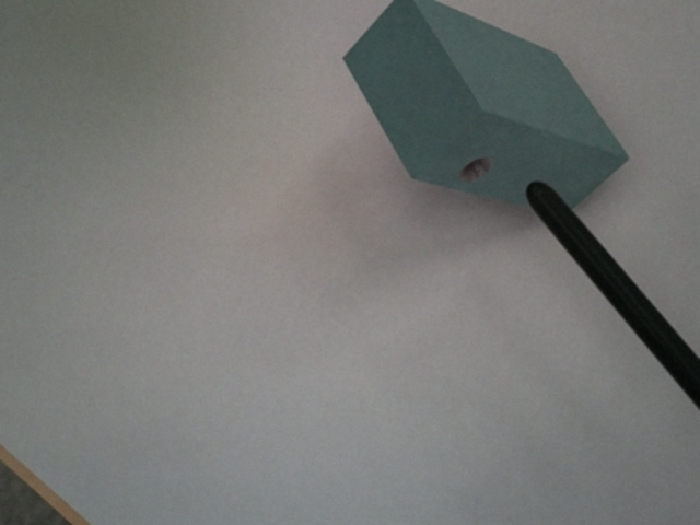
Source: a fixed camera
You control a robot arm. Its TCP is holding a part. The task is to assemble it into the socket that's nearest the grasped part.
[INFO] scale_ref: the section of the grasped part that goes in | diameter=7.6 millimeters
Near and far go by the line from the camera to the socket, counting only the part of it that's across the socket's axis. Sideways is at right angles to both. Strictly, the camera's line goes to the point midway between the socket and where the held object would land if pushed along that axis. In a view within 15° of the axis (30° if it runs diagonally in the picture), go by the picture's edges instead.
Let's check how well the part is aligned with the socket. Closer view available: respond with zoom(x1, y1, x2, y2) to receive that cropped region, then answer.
zoom(390, 70, 610, 290)
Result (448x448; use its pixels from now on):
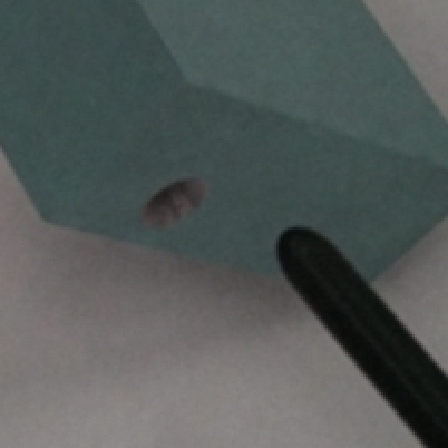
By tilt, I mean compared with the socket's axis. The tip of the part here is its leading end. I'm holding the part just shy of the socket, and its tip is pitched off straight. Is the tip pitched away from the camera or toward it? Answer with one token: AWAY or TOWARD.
AWAY
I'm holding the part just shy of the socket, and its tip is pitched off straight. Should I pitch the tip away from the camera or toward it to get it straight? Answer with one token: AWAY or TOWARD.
TOWARD
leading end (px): (284, 232)
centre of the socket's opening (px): (174, 202)
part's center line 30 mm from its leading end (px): (430, 405)
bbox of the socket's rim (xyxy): [142, 179, 205, 225]
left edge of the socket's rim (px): (144, 221)
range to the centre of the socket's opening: 28.8 cm
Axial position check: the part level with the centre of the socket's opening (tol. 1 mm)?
no
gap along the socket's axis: 1.1 cm
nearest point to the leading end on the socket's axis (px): (215, 271)
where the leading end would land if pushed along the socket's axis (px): (241, 164)
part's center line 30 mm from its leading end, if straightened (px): (407, 425)
